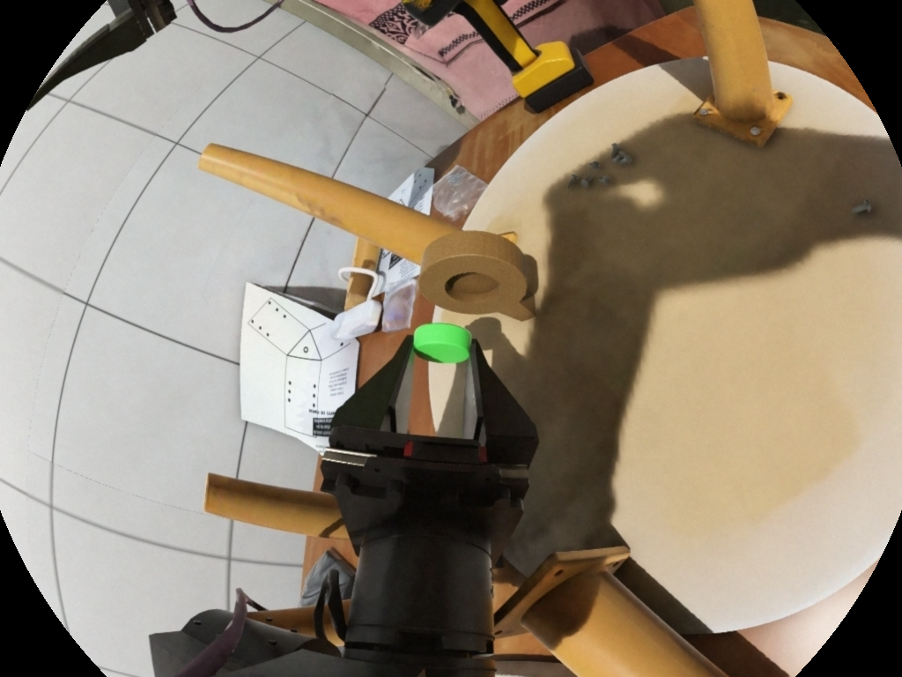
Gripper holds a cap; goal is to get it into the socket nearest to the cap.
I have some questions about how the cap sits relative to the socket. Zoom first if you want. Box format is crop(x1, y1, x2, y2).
crop(350, 220, 540, 410)
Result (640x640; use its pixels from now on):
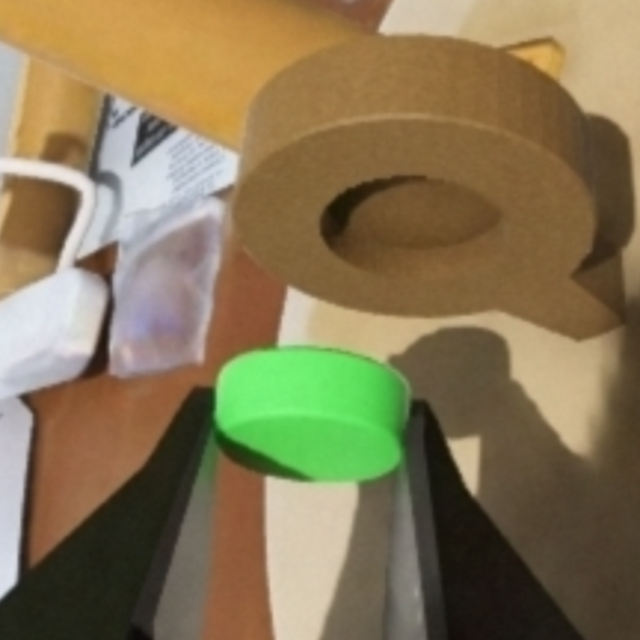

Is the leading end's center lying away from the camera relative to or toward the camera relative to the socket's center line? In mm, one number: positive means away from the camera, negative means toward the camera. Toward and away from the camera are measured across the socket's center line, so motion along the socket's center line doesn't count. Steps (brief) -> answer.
Leading end at (314, 388), socket at (413, 231)
Gap along the axis ≈ 31.0 mm
Pushed straight in, it lands at (327, 235)
Its miss has a component of 9.8 px away from the camera
Scale that way ≈ 2.95 px/mm
Offset = 9.8 / 2.95 = 3.3 mm
Answer: 3.3

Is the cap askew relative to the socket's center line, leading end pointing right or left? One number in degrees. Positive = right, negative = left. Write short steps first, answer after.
Leading end at (314, 388)
10 mm back along its center line: (309, 443)
If it were straight, that would be at (309, 442)
The difference has a component of 0.2 px right
At about 5.93 px/mm, that's 0.2 / 5.93 = 0.0 mm
Its back end leans asin(0.0 / 10) = 0° that way
Answer: 0

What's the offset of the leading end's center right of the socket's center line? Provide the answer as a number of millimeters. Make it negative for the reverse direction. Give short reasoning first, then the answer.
Leading end at (314, 388), socket at (413, 231)
Gap along the axis ≈ 31.0 mm
Pushed straight in, it lands at (327, 235)
Its miss has a component of 85.8 px left
Scale that way ≈ 5.45 px/mm
Offset = 85.8 / 5.45 = 15.7 mm
Answer: -15.7

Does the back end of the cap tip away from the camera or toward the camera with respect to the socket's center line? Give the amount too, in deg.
away, 1 degree

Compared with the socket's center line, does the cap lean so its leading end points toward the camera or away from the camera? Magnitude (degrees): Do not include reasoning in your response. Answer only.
toward, 1 degree
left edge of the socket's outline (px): (319, 225)
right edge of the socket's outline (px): (507, 238)
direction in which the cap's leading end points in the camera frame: [0.06, -0.92, 0.39]
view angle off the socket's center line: 57 degrees
